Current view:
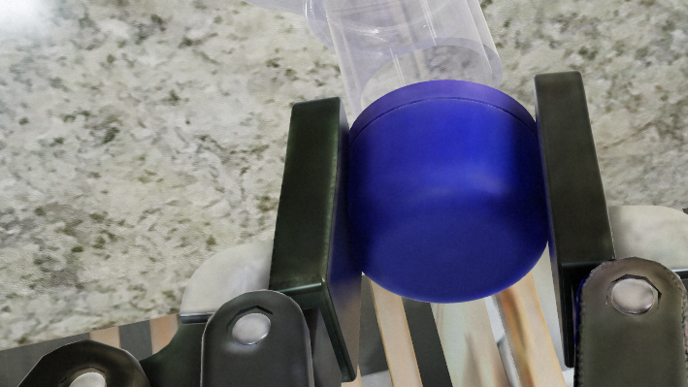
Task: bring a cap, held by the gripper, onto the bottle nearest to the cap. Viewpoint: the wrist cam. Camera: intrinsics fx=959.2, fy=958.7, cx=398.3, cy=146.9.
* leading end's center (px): x=442, y=151
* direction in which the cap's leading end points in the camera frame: [-0.01, -0.72, 0.70]
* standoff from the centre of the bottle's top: 10.2 mm
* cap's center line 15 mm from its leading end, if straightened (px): x=468, y=233
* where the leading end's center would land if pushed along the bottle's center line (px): x=427, y=100
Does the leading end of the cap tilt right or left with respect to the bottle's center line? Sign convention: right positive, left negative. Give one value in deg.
10
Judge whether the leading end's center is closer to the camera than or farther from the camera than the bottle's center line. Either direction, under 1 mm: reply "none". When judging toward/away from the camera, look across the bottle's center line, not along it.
farther
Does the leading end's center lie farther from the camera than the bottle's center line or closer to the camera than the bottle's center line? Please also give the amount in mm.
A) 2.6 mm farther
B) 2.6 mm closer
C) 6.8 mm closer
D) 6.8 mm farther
A
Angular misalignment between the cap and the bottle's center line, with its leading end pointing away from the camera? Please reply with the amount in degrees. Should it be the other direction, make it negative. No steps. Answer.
13
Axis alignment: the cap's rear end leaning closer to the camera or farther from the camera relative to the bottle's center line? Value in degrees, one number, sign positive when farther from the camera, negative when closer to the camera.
-13
